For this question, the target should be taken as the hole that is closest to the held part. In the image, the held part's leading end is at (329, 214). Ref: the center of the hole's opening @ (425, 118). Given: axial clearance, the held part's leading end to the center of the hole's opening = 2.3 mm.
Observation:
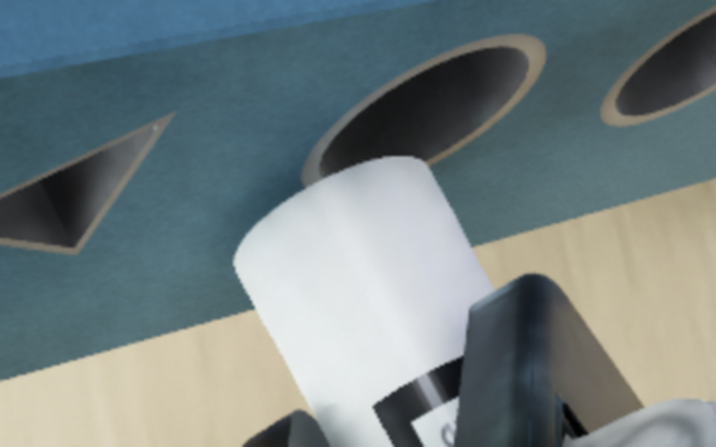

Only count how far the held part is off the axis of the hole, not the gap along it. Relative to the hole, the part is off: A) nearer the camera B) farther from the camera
B
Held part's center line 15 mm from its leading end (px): (412, 368)
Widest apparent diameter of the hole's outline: 239 px
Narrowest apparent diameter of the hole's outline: 80 px
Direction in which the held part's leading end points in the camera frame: [-0.46, -0.84, 0.30]
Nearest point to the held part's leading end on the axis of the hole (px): (438, 140)
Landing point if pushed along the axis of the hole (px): (317, 191)
